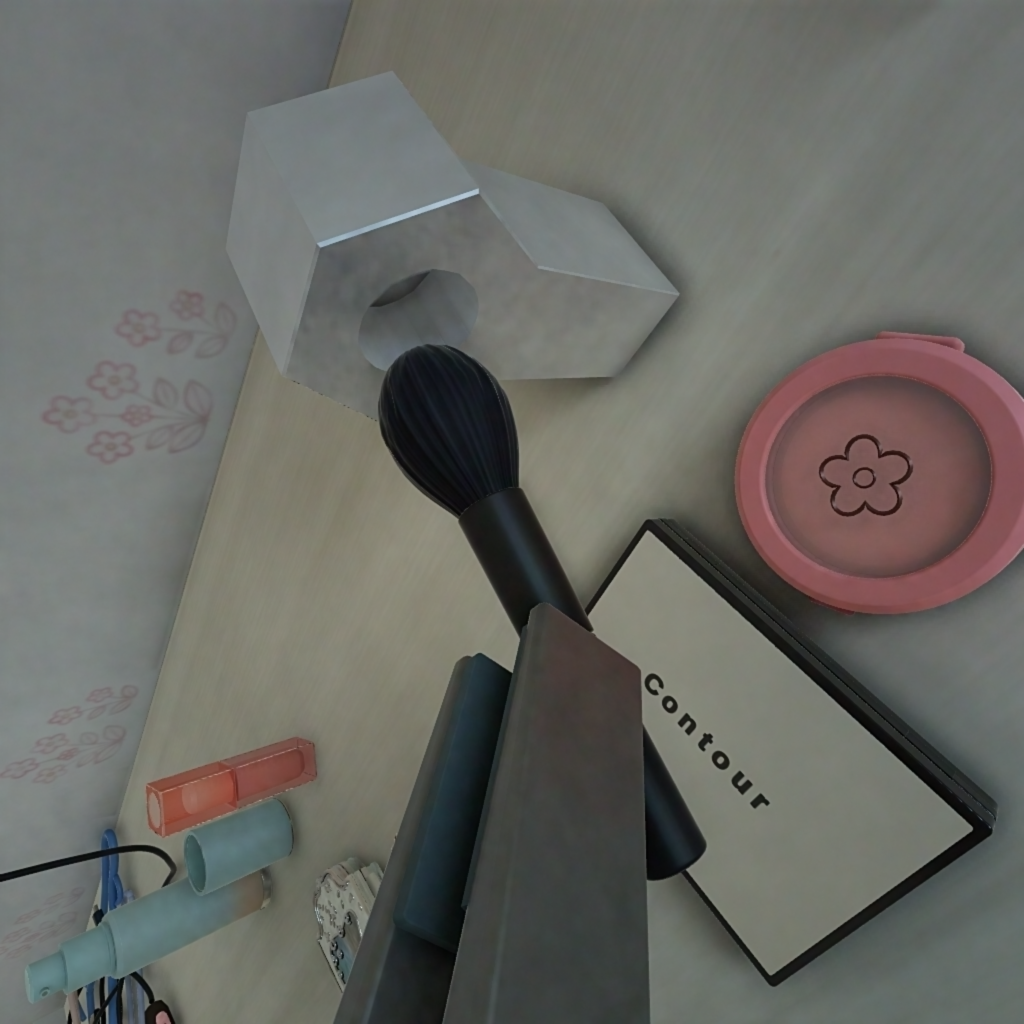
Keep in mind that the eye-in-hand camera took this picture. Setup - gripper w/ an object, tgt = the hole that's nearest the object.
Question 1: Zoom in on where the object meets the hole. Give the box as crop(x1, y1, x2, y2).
crop(150, 90, 640, 580)
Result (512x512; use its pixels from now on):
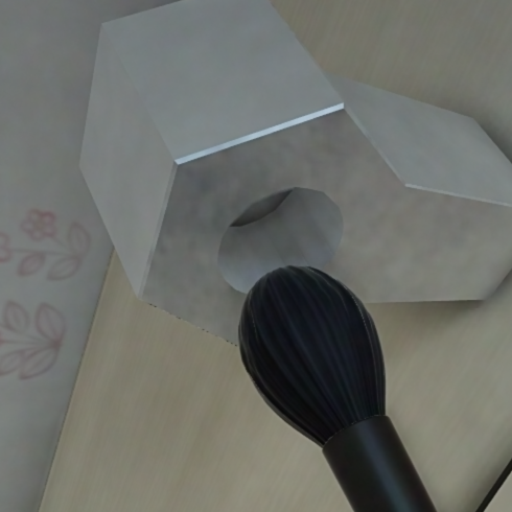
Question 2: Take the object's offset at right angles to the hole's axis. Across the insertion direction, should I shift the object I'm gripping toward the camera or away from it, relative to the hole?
I should shift it toward the camera.
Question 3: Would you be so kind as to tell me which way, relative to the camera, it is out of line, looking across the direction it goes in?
Away from the camera
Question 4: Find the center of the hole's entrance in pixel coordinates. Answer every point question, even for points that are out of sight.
(283, 245)
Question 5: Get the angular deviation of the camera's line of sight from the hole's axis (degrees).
49
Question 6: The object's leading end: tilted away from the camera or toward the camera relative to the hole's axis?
Toward
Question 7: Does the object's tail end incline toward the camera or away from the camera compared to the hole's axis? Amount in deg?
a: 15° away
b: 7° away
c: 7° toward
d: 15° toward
b
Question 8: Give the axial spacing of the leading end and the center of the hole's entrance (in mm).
4.9
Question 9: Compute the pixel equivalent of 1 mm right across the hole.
4.8
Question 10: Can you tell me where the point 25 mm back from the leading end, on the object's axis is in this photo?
(326, 378)
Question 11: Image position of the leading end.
(275, 279)
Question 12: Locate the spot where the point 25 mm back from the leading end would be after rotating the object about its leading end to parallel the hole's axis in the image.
(326, 371)
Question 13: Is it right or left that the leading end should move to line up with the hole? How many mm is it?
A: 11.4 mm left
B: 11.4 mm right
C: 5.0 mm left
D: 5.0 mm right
D
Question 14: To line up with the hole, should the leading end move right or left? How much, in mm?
5.0 mm right
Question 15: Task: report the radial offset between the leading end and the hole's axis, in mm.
5.5
